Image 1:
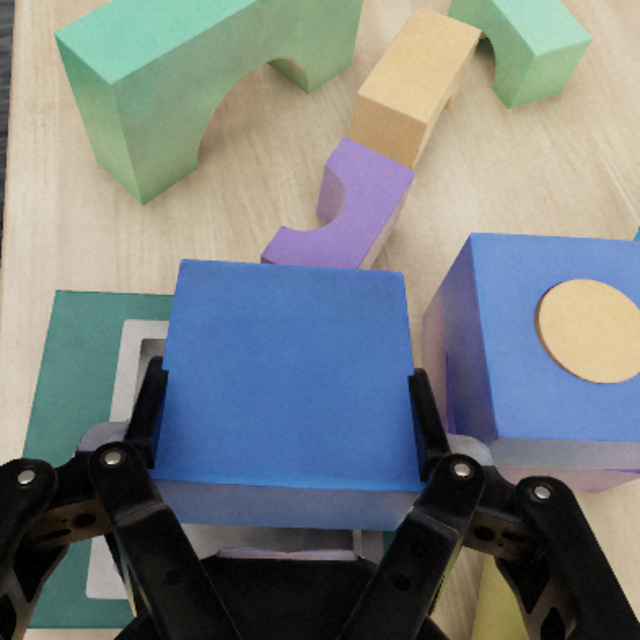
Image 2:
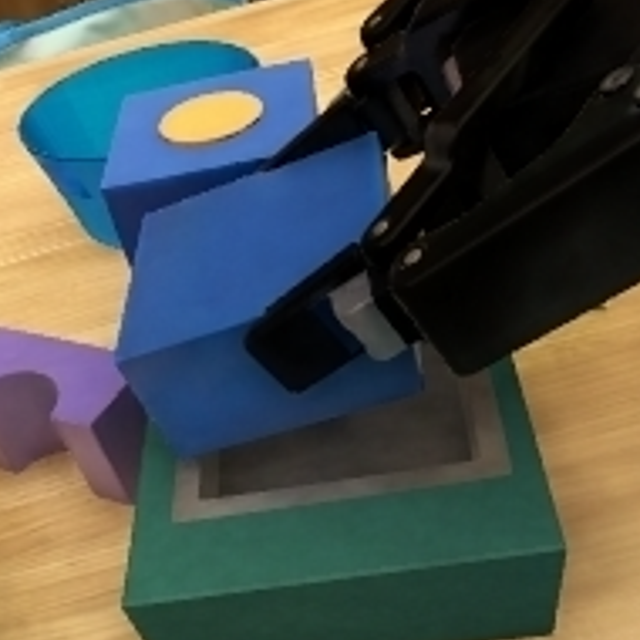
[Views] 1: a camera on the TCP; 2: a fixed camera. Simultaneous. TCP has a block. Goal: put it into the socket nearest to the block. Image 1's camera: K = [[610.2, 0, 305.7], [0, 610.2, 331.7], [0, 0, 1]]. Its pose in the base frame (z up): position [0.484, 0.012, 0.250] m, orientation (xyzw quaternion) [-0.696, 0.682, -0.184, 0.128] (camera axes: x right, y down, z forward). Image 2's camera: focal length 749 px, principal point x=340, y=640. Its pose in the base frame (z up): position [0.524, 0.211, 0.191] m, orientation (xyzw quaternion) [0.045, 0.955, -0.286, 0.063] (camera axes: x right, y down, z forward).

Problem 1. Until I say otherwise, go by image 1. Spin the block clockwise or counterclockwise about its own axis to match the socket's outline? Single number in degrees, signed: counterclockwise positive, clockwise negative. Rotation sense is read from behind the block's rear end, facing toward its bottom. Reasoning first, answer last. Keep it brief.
Across its bottom, its midline runs from x=175, y=413 to x=390, y=422
Matched to the socket, that would run from x=175, y=415 to x=390, y=420
So it's rolled about 1° clockwise
=> +1
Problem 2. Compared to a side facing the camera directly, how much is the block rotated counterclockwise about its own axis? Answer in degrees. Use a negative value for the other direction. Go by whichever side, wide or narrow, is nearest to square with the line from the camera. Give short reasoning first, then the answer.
Across its bottom, its midline runs from x=175, y=413 to x=390, y=422
Square to the camera, that would run from x=176, y=406 to x=390, y=429
So it's rolled about 4° counterclockwise
=> +4
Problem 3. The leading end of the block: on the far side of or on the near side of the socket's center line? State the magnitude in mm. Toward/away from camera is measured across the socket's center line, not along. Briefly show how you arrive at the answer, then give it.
Image 1: bottom at x=284, y=418, socket at x=244, y=448
Image 2: bottom at x=297, y=349, socket at x=331, y=389
Let g be the gap along the axis, d the offset away from image 1's camera, and s the offset to the right in image 1
s ≈ 12.9 mm
In image 1 it looks 9.6 mm out along the axis: 0.25 g + 0.96 d - 0.11 s = 9.6
In image 2 it looks 13.7 mm out along the axis: 0.79 g + 0.07 d + 0.61 s = 13.7
Solving: g = 6.5 mm, d = 9.8 mm
=> Far side, 9.8 mm
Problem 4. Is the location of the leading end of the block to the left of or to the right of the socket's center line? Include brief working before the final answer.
Bottom at x=284, y=418, socket at x=244, y=448
Gap along the axis ≈ 6.6 mm
Pushed straight in, it lands at x=283, y=423
Its miss has a component of 36.6 px right
Scale that way ≈ 2.84 px/mm
Offset = 36.6 / 2.84 = 12.9 mm
=> Right
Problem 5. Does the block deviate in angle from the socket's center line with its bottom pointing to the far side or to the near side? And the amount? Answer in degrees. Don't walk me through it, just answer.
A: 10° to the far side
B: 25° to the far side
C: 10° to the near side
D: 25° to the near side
C
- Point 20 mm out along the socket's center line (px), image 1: x=244, y=432
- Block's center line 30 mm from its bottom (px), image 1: x=289, y=373
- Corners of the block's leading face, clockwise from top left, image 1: x=188, y=323, x=383, y=333, x=399, y=532, x=159, y=524
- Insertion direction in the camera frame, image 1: [-0.08, 0.43, 0.90]
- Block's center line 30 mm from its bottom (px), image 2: x=259, y=262
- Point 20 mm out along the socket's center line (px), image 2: x=320, y=333
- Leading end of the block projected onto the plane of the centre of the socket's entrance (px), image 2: x=301, y=367
